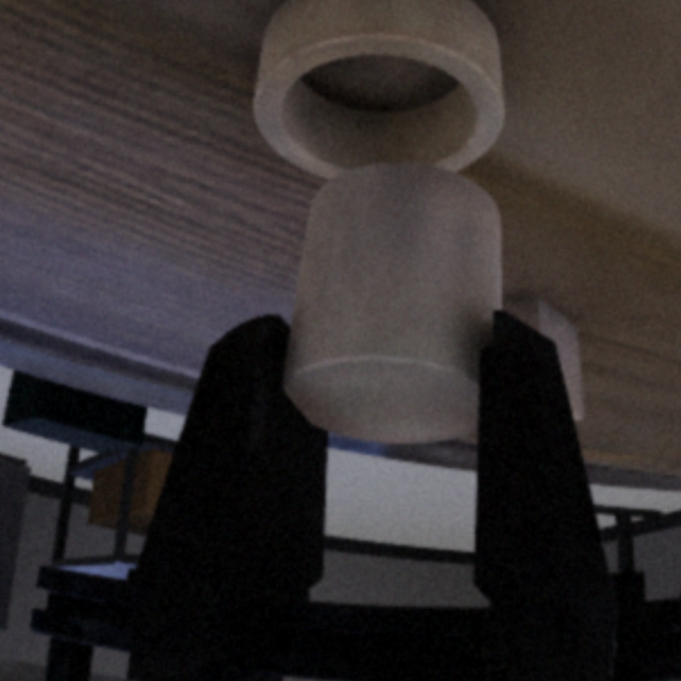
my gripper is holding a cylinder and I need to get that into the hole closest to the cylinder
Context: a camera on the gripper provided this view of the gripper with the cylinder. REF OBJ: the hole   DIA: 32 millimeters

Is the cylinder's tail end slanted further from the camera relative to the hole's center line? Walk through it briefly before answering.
If it were straight, the cylinder would be seen about 60° from end-on
It's seen about 54° from end-on
Its tail end leans 60 - 54 = 6° nearer to the camera, so its leading end points further from the camera
Final answer: no
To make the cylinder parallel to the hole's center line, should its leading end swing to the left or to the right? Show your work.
Leading end at (405, 221)
30 mm back along its center line: (390, 401)
If it were straight, that would be at (402, 409)
The difference has a component of 12.2 px to the left
At about 7.43 px/mm, that's 12.2 / 7.43 = 1.6 mm
Its tail end leans asin(1.6 / 30) = 3° that way, so its leading end points to the right
Final answer: left
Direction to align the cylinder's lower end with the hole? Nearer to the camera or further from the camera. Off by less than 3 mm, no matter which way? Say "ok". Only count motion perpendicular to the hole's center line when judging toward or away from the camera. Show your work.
Leading end at (405, 221), hole at (378, 122)
Gap along the axis ≈ 19.0 mm
Pushed straight in, it lands at (406, 122)
Its miss has a component of 0.1 px nearer to the camera
Scale that way ≈ 3.6 px/mm
Offset = 0.1 / 3.6 = 0.0 mm
Final answer: ok
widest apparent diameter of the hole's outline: 196 px
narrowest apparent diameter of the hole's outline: 118 px
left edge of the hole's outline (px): (280, 119)
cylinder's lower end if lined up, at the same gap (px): (375, 221)
